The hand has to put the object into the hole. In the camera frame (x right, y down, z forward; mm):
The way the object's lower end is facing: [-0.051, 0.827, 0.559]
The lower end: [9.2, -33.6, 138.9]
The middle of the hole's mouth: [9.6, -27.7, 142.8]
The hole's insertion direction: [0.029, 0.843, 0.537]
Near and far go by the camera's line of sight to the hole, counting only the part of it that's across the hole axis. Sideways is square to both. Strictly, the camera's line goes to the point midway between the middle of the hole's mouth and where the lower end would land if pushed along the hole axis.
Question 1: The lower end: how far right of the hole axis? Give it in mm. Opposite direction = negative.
-0.2
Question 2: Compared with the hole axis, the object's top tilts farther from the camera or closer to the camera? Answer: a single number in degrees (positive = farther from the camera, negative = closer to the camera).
-1
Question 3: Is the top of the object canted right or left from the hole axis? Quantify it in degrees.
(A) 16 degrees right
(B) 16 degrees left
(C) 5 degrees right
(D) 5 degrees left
C
